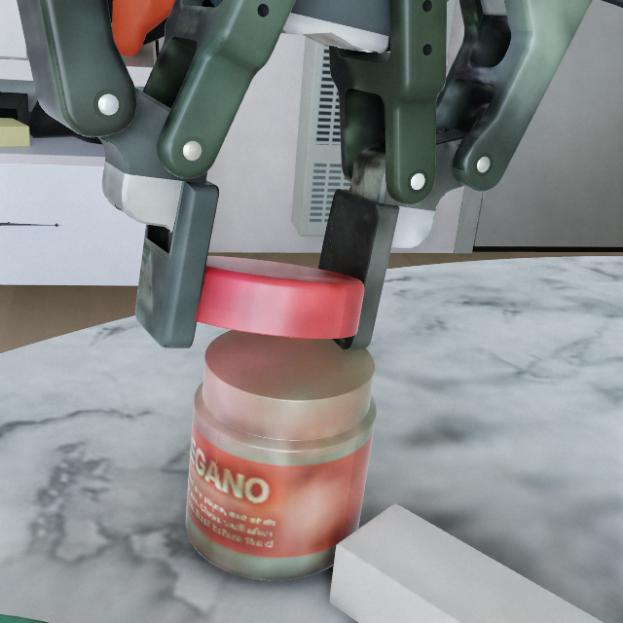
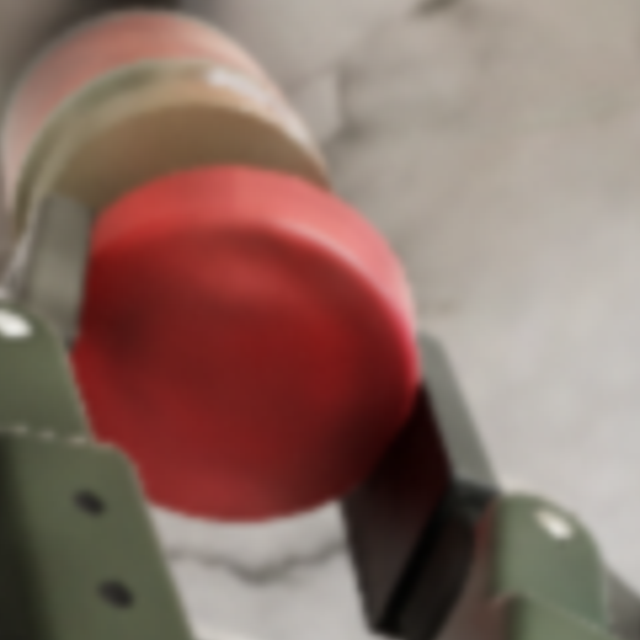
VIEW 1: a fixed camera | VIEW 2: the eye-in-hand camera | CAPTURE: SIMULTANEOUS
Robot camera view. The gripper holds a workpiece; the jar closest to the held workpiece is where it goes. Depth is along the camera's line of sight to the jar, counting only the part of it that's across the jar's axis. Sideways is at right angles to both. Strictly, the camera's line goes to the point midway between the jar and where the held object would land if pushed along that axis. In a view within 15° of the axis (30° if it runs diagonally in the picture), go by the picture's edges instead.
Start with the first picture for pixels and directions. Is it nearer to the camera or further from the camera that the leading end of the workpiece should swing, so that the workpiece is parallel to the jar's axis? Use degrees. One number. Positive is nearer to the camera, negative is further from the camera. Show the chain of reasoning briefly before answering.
If it were straight, the workpiece would be seen about 65° from end-on
It's seen about 81° from end-on
Its rear end leans 81 - 65 = 16° further from the camera, so its leading end points nearer to the camera
Final answer: -16

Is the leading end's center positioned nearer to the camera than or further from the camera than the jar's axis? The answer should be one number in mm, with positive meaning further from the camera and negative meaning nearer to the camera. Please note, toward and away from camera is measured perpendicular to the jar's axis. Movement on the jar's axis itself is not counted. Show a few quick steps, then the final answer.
The first picture: leading end at (265,319), jar at (290,356)
The second picture: leading end at (235,324), jar at (191,256)
Let g be the gap along the axis, d the offset away from the first picture's camera, and s the offset to the right in the first picture
s ≈ -6.8 mm
In the first picture it looks 8.3 mm out along the axis: 0.89 g + 0.46 d + 0.01 s = 8.3
In the second picture it looks 0.9 mm across the axis (right is positive): -0.97 d - 0.26 s = 0.9
Solving: g = 8.9 mm, d = 0.9 mm
Final answer: 0.9

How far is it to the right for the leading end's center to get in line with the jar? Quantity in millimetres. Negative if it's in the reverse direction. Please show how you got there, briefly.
Leading end at (265,319), jar at (290,356)
Gap along the axis ≈ 9.0 mm
Pushed straight on, it lands at (262,353)
Its miss has a component of 27.8 px to the left
Scale that way ≈ 4.11 px/mm
Offset = 27.8 / 4.11 = 6.8 mm
Final answer: 6.8

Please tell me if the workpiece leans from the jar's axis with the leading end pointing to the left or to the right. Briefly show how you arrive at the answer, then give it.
Leading end at (265,319)
10 mm back along its center line: (270,278)
If it were straight, that would be at (267,281)
The difference has a component of 2.5 px to the right
At about 4.24 px/mm, that's 2.5 / 4.24 = 0.6 mm
Its rear end leans asin(0.6 / 10) = 3° that way, so its leading end points to the left
Final answer: Left
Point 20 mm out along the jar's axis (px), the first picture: (296,280)
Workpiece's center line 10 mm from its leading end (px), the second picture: (233,371)
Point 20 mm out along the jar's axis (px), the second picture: (226,323)
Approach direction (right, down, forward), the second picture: [-0.21, -0.31, 0.93]
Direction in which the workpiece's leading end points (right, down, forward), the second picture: [0.04, -0.44, 0.89]
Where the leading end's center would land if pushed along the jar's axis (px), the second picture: (219,294)
